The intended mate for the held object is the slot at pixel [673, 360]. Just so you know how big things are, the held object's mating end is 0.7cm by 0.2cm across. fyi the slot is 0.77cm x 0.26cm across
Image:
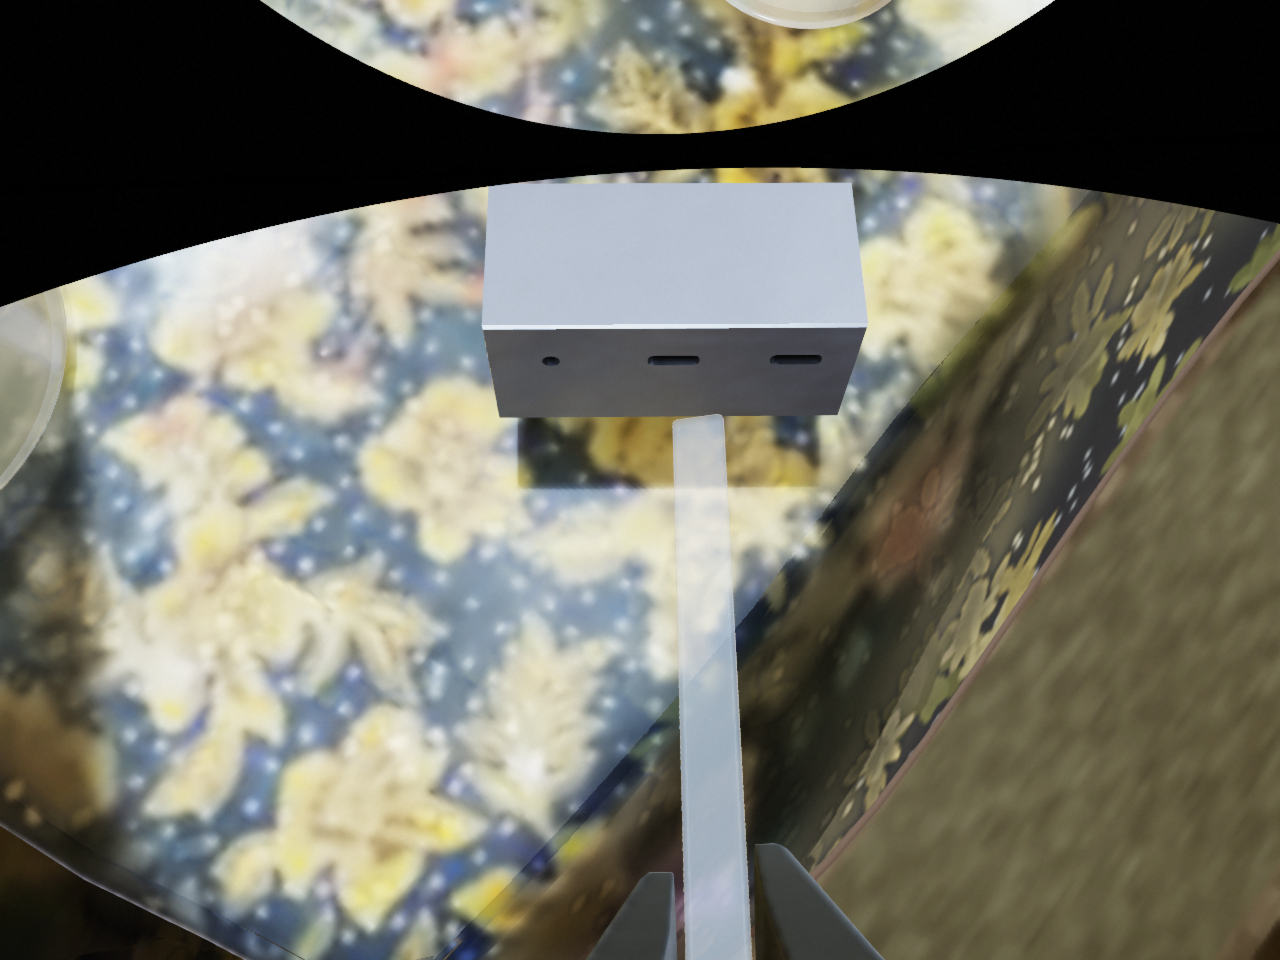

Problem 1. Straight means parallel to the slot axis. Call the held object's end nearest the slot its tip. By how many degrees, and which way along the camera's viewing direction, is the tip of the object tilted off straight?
6° away from the camera

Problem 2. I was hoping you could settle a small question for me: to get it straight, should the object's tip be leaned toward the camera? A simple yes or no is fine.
Yes

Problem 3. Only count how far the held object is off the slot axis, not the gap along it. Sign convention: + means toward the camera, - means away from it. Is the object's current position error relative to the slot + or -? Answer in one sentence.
The error is +.

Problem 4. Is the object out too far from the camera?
No

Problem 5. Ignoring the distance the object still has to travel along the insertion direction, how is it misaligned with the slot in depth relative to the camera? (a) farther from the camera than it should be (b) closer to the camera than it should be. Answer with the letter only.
b

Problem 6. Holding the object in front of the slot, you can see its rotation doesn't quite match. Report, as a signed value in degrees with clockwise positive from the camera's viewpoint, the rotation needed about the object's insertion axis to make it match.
+14 degrees

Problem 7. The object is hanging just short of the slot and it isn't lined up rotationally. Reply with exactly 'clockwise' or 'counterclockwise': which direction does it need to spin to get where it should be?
clockwise

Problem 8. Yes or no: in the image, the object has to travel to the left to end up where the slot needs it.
Yes

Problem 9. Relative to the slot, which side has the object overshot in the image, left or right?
Right
